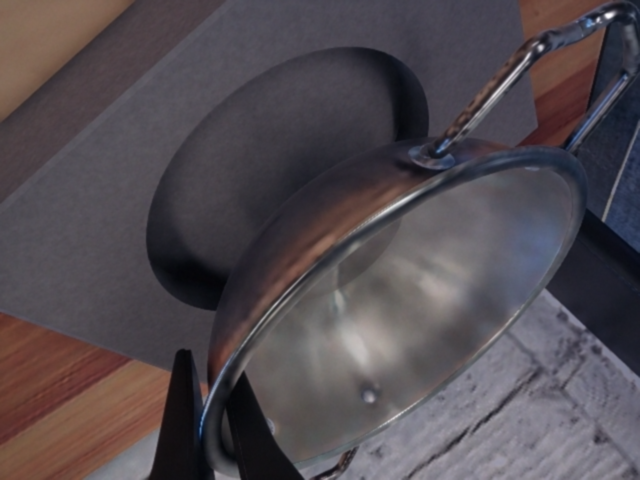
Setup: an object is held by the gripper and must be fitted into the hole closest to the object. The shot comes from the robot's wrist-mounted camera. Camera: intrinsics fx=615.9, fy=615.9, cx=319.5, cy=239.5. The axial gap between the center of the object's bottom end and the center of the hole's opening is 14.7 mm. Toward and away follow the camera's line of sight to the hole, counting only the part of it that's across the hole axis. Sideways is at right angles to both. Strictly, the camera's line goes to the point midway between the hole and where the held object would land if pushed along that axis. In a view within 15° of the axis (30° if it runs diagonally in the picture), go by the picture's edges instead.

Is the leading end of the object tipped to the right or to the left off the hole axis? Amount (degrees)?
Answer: 1° right
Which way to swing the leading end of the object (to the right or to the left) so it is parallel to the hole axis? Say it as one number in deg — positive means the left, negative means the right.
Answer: 1
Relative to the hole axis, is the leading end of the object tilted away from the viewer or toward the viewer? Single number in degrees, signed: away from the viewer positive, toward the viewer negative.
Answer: 0
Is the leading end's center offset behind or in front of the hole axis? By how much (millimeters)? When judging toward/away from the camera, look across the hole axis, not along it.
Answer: 4 mm behind
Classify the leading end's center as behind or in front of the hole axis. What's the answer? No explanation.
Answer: Behind
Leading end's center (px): (338, 242)
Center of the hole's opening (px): (301, 196)
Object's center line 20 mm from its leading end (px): (387, 302)
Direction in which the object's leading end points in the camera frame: [-0.53, -0.66, 0.54]
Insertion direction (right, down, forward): [-0.54, -0.65, 0.54]
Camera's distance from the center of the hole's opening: 15.2 cm
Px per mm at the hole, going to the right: 4.1
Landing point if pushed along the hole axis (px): (305, 204)
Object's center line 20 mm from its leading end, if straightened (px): (388, 301)
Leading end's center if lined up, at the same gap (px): (333, 234)
